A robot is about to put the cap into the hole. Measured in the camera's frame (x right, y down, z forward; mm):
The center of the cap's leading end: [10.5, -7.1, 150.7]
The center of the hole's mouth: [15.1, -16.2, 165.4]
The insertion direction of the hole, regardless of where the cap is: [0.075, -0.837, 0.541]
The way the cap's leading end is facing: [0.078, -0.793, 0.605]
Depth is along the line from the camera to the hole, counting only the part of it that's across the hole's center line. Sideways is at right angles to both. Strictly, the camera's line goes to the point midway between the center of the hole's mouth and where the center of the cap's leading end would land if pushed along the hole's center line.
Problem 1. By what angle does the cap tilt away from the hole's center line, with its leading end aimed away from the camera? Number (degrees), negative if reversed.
4
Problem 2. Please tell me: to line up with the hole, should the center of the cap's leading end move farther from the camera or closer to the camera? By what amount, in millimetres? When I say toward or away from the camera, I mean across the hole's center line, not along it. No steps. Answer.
farther, 7.6 mm
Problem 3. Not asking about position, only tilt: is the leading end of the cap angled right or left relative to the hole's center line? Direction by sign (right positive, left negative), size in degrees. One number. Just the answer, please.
0
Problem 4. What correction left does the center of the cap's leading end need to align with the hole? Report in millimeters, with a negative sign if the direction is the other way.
-3.1
